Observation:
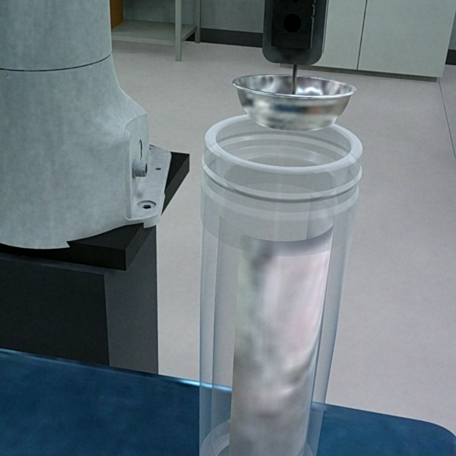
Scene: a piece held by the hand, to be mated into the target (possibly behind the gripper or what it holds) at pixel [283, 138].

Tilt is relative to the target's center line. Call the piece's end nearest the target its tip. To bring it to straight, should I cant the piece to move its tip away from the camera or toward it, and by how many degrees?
Tip away from the camera, 7°
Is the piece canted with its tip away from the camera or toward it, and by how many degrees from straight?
Tip toward the camera, 7°
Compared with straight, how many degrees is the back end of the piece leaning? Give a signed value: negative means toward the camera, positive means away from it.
+7°
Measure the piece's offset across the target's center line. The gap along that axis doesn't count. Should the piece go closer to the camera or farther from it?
Closer
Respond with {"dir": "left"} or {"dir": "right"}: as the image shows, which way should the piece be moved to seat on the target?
{"dir": "left"}
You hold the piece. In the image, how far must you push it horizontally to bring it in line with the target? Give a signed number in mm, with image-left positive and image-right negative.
+2.4 mm
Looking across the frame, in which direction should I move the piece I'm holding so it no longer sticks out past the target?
To the left.
